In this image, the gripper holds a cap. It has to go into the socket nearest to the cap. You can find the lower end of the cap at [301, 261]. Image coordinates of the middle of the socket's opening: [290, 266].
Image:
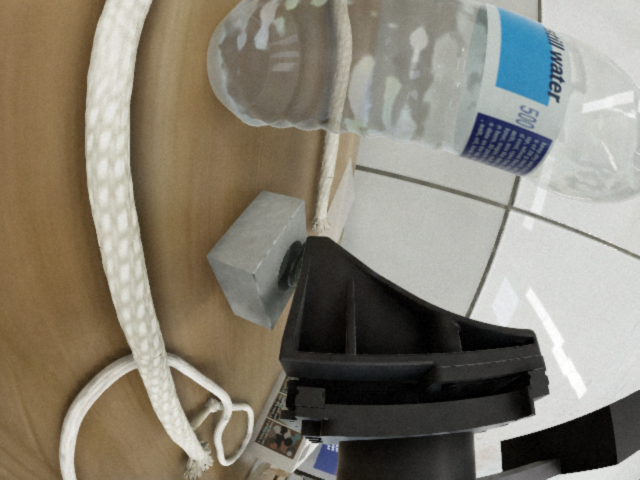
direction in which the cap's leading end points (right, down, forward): [-0.89, -0.38, 0.26]
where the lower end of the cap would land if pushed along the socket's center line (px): [294, 259]
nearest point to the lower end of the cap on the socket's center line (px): [298, 268]

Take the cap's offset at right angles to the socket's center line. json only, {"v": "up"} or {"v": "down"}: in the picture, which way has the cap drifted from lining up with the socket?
{"v": "up"}

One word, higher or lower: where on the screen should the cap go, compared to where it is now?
lower

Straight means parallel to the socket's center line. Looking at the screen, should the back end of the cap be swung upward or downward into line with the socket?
upward

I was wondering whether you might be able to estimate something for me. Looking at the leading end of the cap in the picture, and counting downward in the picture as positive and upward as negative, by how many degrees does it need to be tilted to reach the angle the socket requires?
+7°

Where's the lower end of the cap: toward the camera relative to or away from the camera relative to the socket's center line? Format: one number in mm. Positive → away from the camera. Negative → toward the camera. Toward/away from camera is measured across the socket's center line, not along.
+1.7
